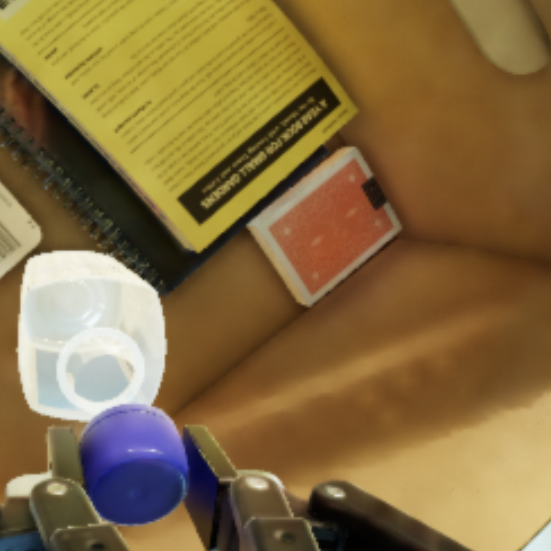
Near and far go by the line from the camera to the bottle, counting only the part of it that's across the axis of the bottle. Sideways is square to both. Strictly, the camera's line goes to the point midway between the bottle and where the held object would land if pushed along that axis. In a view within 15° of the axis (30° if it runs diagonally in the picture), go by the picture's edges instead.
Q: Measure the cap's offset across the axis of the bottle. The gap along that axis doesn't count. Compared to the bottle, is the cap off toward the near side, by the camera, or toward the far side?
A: Toward the far side, 8 mm.
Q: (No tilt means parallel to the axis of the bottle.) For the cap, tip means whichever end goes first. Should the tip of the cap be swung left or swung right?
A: It should be swung left.
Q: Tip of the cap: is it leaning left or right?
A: Right.
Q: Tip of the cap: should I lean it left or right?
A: Left.
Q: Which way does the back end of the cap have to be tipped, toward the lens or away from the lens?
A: Toward the lens
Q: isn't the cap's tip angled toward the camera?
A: yes
